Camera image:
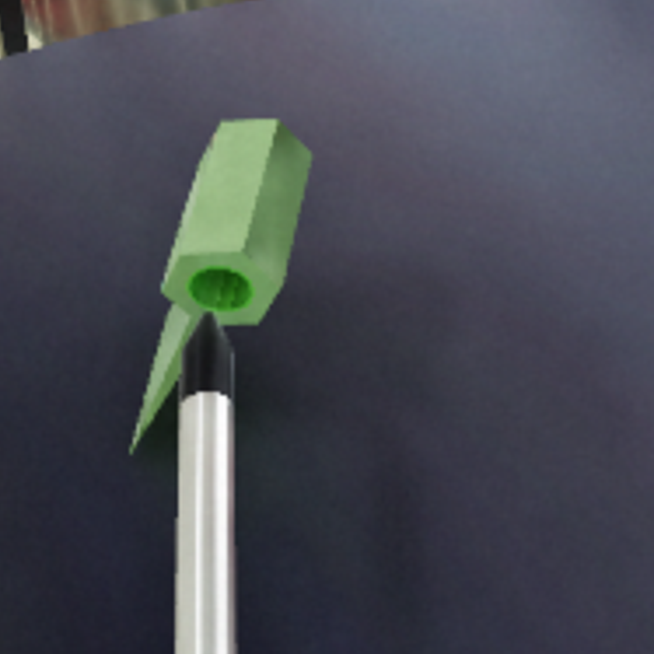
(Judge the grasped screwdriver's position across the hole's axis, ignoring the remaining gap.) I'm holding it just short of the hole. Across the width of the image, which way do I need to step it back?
To the right.

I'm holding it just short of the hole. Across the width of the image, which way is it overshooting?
To the left.

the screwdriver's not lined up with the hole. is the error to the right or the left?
to the left

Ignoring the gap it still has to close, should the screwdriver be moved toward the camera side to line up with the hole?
No

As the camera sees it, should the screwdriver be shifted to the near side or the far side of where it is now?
the far side

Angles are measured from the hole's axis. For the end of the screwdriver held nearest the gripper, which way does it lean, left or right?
right

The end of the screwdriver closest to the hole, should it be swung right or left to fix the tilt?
It should be swung right.
